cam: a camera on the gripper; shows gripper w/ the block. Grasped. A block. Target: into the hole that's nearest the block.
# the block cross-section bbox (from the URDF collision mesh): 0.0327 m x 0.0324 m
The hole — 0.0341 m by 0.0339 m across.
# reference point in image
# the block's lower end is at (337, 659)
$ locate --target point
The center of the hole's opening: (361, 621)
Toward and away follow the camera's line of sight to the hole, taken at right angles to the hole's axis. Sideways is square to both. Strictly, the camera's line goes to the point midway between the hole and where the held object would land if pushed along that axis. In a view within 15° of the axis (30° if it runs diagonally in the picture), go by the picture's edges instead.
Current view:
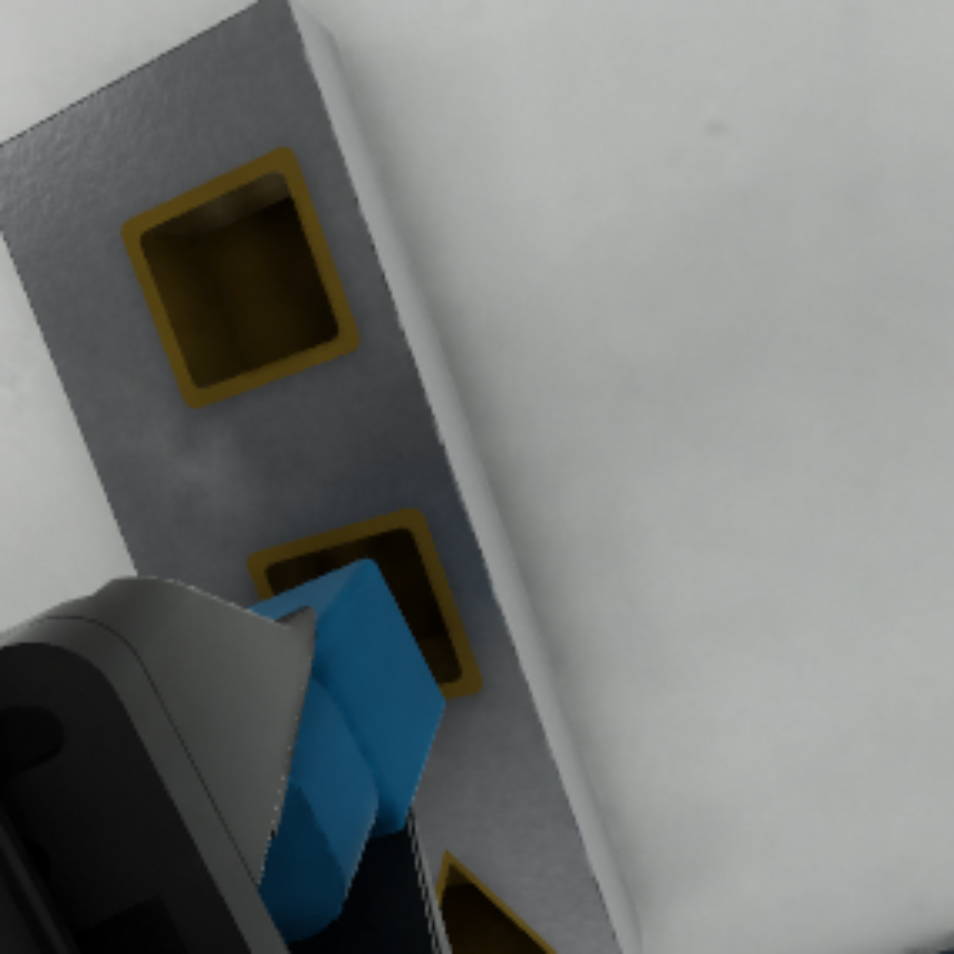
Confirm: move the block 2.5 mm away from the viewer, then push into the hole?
No. That move goes the wrong way. Roll the block 7 degrees clockwise, as seen from its back end. Shift the block 2.5 mm toward the viewer. Then slide it straight in.
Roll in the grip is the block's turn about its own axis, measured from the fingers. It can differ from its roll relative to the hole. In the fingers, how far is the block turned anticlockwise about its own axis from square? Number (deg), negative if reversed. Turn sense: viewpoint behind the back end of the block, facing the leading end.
1
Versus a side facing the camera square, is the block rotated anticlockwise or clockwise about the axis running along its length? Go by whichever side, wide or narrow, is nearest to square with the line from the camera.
clockwise
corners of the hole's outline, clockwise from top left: (262, 566), (409, 524), (465, 679), (317, 710)
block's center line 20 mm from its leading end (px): (306, 708)
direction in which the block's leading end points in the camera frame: [0.29, -0.19, 0.94]
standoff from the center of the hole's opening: 14.0 mm
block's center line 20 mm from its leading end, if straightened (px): (305, 711)
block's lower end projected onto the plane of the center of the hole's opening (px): (355, 630)
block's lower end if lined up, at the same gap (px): (343, 650)
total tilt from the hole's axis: 1 degree
